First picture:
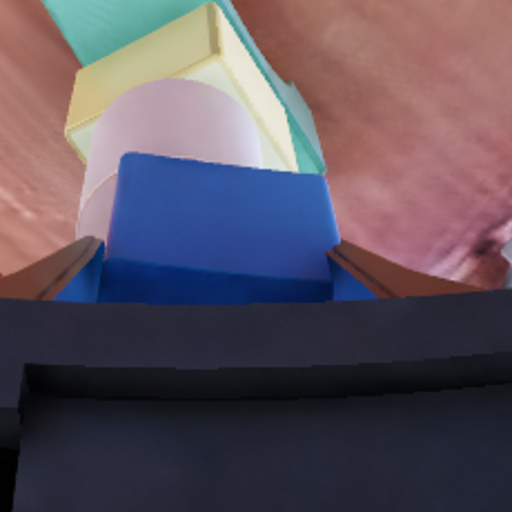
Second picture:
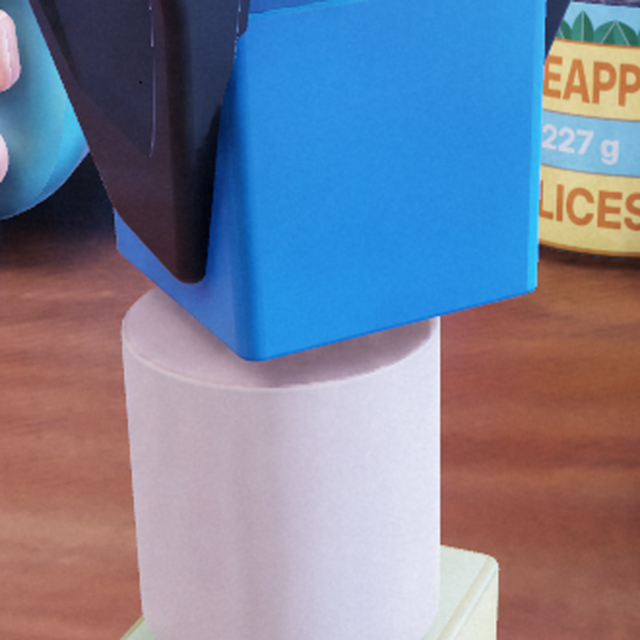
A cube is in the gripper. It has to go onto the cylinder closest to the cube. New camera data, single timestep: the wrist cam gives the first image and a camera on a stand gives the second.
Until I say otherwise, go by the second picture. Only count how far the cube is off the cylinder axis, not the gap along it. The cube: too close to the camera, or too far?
Too far

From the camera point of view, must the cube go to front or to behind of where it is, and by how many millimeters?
To front, 3.3 mm

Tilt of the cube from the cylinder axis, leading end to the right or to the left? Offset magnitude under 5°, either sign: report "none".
none

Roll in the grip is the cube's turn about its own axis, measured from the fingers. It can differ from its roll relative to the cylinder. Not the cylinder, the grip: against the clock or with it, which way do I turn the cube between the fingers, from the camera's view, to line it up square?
against

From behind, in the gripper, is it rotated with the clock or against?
with

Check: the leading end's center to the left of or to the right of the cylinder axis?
Right

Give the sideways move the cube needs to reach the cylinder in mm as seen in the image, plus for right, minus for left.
-3.8 mm
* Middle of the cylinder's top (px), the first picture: (174, 240)
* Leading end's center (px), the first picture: (209, 247)
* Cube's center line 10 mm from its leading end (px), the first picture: (210, 284)
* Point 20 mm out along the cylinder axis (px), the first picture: (173, 314)
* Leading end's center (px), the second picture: (320, 269)
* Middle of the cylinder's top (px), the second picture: (279, 316)
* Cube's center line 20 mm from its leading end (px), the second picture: (314, 56)
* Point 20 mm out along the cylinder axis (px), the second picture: (271, 102)
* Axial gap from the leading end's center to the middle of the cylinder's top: 3.0 mm
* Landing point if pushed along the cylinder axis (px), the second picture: (321, 300)
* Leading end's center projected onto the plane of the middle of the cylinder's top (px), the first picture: (209, 237)
